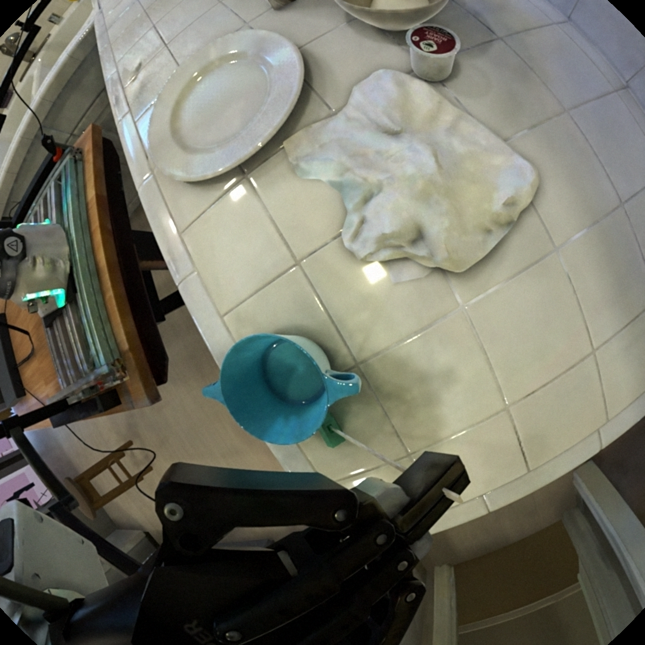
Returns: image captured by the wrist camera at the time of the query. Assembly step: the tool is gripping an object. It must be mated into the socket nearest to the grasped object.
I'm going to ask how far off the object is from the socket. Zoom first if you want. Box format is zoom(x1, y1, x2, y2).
zoom(290, 400, 390, 500)
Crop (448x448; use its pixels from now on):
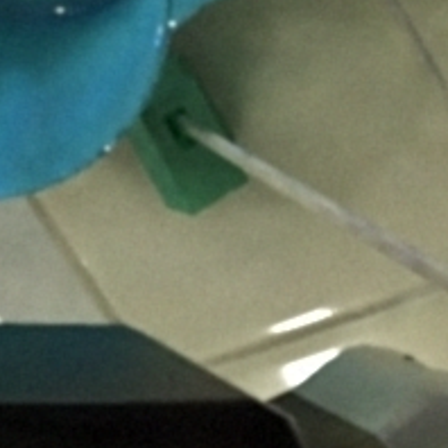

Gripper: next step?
Swing the object's rear end 7° toward the top of the picture and 4° away from the viewer, pivoting on its leading end. Turn it 7° clockwise, as seen from its rear end. Move the object 1.5 mm away from the viewer. Then push it straight in.

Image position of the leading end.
[185, 125]

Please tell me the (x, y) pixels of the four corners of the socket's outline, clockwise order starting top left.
[162, 117], [182, 104], [202, 141], [182, 153]

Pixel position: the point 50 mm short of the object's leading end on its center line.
[263, 173]

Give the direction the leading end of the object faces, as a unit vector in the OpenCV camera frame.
[-0.23, 0.18, 0.96]

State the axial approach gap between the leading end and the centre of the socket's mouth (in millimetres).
5.4 mm

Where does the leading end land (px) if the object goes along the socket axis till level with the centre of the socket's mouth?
[176, 123]

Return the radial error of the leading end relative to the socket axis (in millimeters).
1.8 mm

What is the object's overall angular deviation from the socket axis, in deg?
8°
